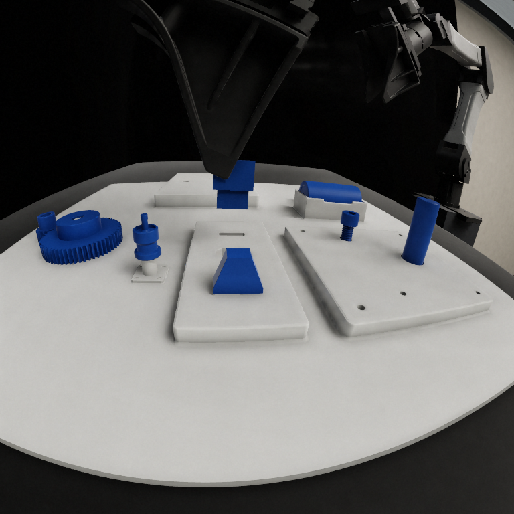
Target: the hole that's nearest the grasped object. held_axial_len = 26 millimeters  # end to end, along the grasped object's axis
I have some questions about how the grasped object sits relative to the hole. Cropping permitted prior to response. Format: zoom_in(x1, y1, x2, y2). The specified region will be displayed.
zoom_in(200, 160, 330, 290)
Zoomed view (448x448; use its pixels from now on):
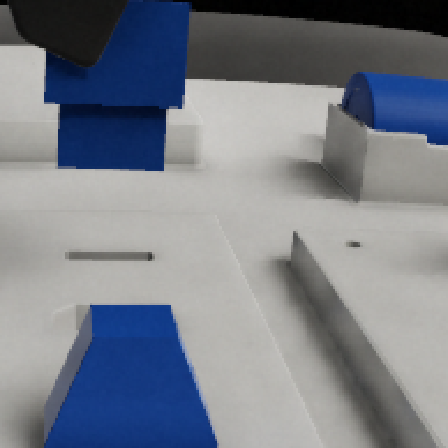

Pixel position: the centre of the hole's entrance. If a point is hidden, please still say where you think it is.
(111, 316)

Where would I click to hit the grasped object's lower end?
(109, 164)

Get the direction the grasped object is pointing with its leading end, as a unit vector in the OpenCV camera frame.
[-0.07, 0.93, 0.37]

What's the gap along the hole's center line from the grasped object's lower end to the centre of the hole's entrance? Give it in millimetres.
23.1 mm

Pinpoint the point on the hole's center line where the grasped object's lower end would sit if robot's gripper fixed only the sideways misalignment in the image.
(116, 178)

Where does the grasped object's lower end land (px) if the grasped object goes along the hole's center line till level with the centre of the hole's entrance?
(105, 297)

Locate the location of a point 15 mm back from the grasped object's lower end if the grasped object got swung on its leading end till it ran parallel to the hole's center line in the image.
(113, 71)

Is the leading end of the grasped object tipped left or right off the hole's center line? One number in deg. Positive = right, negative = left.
-0.3

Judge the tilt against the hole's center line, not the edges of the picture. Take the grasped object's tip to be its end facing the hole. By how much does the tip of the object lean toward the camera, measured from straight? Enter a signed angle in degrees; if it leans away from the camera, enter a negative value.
4.3°

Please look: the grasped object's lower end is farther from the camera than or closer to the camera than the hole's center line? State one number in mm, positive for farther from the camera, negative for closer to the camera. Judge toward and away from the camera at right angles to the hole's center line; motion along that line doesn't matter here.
7.6

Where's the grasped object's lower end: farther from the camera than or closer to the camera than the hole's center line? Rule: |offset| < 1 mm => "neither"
Farther

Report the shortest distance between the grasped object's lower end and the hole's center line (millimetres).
7.7
